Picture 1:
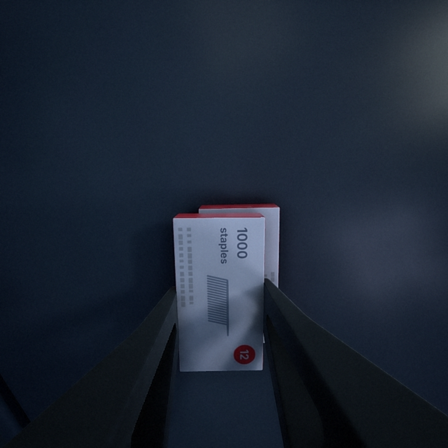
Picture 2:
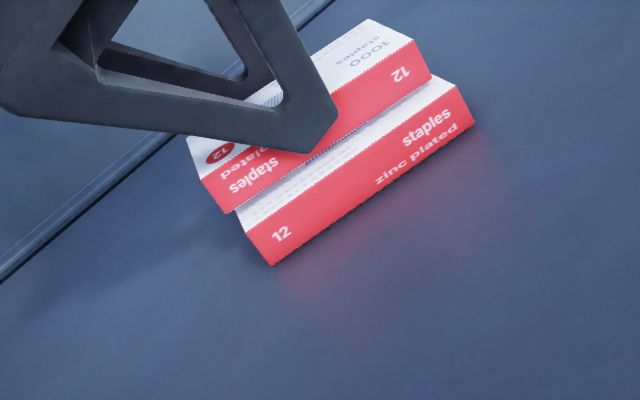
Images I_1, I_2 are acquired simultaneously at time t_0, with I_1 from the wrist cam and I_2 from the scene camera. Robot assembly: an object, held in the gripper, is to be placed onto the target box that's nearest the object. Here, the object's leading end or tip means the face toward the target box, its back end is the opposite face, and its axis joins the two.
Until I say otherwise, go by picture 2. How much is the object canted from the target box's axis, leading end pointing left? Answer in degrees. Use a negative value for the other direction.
1
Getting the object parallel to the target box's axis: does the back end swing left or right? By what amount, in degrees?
left, 1°
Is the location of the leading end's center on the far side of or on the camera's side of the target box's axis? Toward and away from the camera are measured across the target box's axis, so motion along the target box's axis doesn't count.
far side
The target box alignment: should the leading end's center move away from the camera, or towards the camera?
towards
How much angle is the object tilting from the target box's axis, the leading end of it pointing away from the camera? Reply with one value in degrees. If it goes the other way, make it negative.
1
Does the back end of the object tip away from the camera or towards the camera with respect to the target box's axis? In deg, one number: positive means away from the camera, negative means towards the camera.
-1
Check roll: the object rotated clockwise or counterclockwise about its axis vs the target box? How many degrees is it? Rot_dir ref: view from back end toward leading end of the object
clockwise, 1°
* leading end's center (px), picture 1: [220, 285]
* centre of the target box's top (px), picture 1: [239, 279]
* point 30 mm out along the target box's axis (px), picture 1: [243, 313]
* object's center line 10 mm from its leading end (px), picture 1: [220, 295]
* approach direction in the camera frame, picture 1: [0.01, -0.19, 0.98]
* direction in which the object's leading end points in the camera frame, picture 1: [-0.01, -0.17, 0.99]
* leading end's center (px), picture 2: [312, 127]
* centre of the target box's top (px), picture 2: [330, 139]
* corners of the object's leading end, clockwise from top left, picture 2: [208, 170], [387, 52], [433, 78], [226, 215]
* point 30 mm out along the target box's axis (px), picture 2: [274, 50]
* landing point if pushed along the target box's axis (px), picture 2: [316, 134]
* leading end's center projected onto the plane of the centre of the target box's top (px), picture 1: [220, 283]
